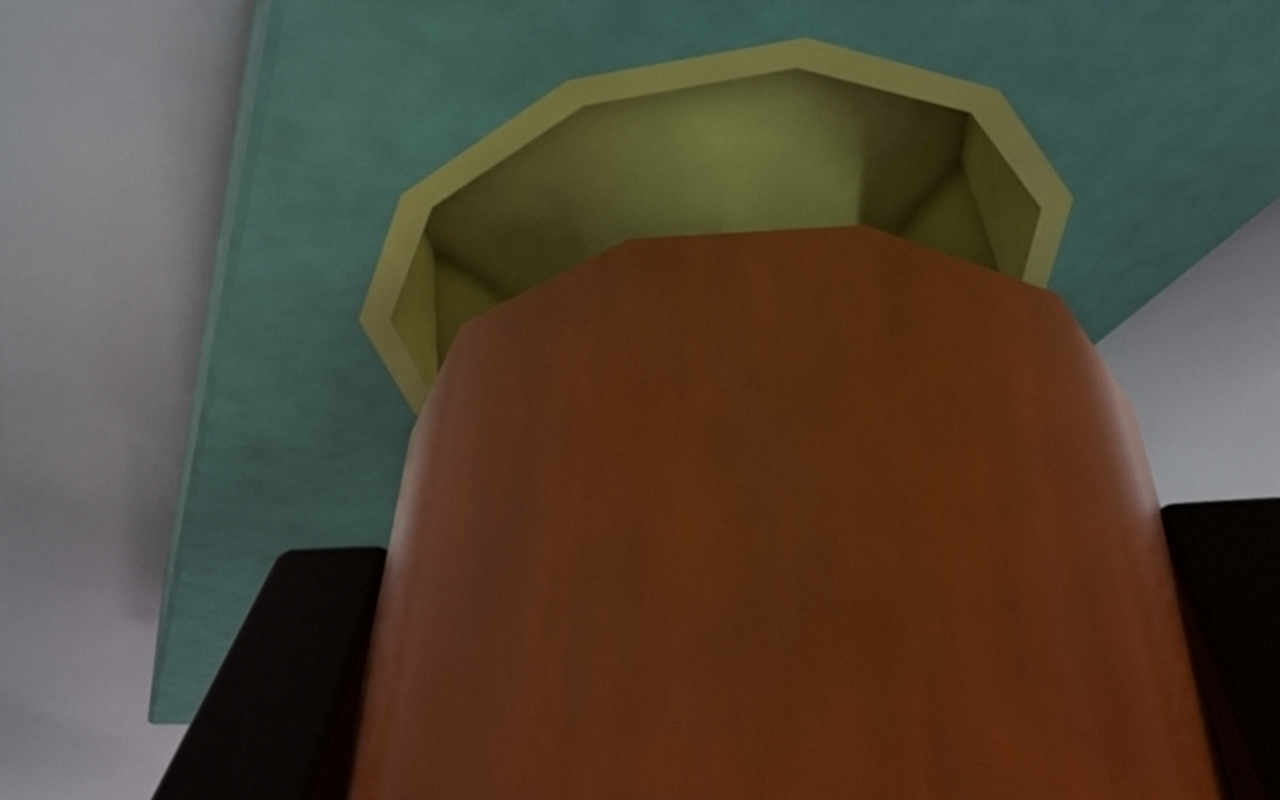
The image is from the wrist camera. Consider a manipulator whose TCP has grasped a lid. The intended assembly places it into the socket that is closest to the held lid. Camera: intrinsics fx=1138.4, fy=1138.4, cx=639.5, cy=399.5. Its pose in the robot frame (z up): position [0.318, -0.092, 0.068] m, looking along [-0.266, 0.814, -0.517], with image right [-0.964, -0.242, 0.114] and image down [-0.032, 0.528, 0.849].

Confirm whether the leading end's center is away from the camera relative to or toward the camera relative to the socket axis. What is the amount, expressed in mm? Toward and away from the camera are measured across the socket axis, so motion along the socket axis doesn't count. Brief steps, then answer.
Leading end at (761, 467), socket at (716, 315)
Gap along the axis ≈ 15.7 mm
Pushed straight in, it lands at (723, 270)
Its miss has a component of 42.8 px toward the camera
Scale that way ≈ 8.17 px/mm
Offset = 42.8 / 8.17 = 5.2 mm
Final answer: 5.2 mm toward

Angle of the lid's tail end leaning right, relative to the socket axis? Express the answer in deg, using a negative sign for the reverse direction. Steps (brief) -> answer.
Leading end at (761, 467)
10 mm back along its center line: (765, 613)
If it were straight, that would be at (790, 619)
The difference has a component of 23.6 px left
At about 17.39 px/mm, that's 23.6 / 17.39 = 1.4 mm
Its tail end leans asin(1.4 / 10) = 8° that way, so its leading end points right
Final answer: -8

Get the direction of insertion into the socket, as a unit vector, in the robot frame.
[0.00, 0.00, -1.00]

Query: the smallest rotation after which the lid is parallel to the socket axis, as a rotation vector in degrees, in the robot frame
[-3, -10, 0]

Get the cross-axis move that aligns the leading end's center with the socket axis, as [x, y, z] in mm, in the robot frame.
[-1.1, 5.2, 0.0]

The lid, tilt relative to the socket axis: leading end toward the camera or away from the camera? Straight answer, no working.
Away

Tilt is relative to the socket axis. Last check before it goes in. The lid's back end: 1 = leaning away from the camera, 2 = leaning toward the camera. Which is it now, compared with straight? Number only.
2

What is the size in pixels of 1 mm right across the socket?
13.6

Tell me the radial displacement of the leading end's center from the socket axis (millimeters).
5.3
